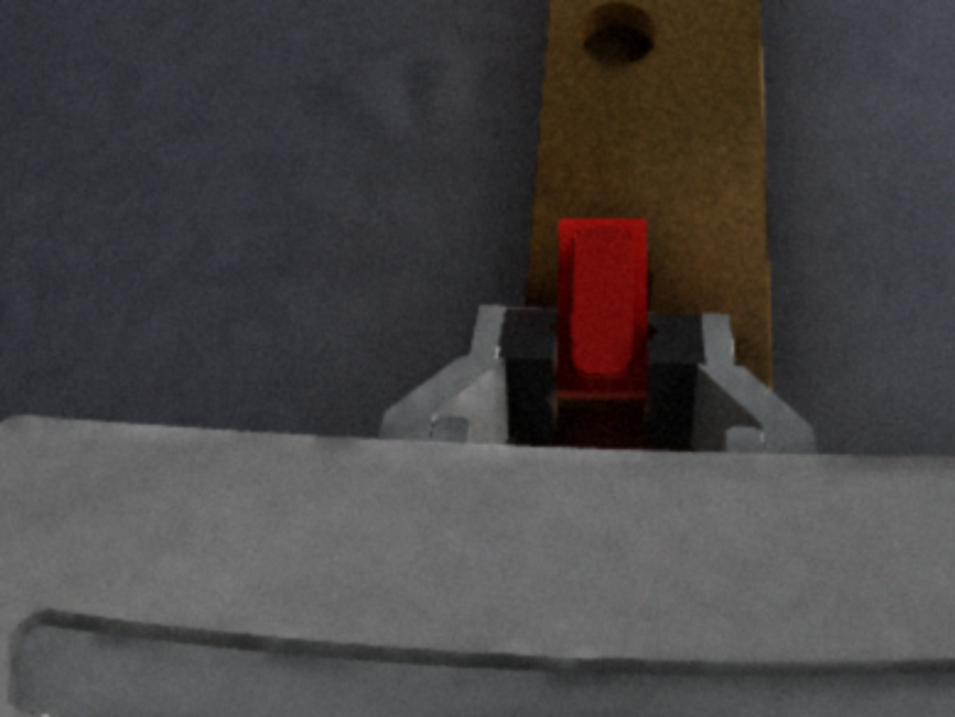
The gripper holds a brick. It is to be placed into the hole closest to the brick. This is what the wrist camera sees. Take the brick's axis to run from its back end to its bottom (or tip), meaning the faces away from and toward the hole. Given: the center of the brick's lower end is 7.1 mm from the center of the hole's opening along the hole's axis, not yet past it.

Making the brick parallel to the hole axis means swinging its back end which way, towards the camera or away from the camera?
away

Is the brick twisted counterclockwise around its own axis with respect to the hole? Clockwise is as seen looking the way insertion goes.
yes

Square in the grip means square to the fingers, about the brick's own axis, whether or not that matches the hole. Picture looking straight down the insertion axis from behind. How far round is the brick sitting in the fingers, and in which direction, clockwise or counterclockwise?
1.9° counterclockwise

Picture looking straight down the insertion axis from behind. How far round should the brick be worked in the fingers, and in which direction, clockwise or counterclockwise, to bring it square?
1.9° clockwise
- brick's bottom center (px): (603, 314)
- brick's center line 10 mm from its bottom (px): (602, 303)
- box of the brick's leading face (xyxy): [559, 231, 646, 398]
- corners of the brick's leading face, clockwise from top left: (560, 232), (645, 231), (646, 398), (559, 398)
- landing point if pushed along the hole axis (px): (604, 329)
